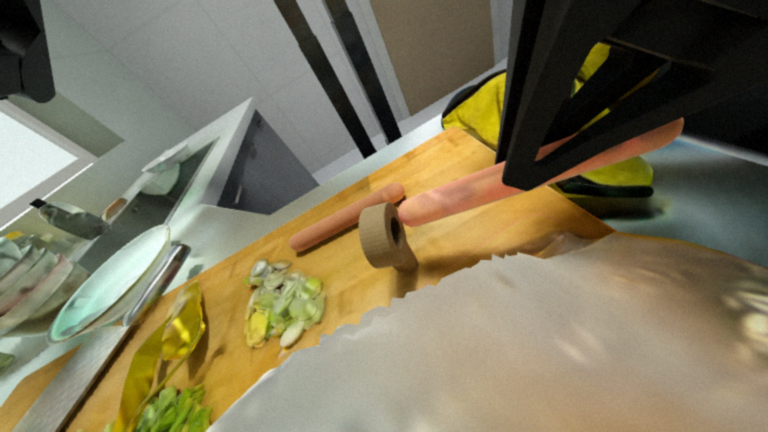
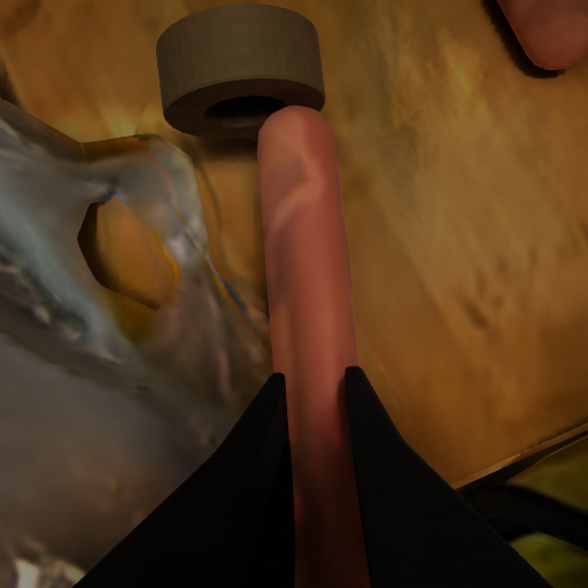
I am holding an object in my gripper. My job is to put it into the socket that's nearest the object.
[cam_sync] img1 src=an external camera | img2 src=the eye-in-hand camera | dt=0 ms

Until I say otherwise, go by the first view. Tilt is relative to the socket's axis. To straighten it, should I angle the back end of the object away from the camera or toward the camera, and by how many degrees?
Away from the camera, 6 degrees

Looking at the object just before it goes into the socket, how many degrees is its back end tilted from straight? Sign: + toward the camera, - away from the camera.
+6°

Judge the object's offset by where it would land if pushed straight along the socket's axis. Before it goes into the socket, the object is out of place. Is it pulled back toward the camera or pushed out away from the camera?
Pushed out

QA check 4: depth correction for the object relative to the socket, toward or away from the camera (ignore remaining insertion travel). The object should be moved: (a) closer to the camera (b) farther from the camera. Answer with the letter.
a

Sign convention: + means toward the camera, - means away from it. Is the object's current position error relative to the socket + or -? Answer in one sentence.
The error is -.

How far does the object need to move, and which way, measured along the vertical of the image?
9.1 mm toward the bottom

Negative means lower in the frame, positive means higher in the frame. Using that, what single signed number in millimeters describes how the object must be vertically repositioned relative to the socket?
-9.1 mm

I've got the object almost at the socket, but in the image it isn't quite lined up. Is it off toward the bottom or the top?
top

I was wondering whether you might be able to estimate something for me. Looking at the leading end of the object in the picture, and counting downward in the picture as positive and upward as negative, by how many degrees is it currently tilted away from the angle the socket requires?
+5°

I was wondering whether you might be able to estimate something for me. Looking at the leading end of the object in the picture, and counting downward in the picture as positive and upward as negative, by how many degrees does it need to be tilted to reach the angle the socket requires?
-5°

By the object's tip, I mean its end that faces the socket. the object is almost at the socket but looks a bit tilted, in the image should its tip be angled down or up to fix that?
its tip should be angled up.
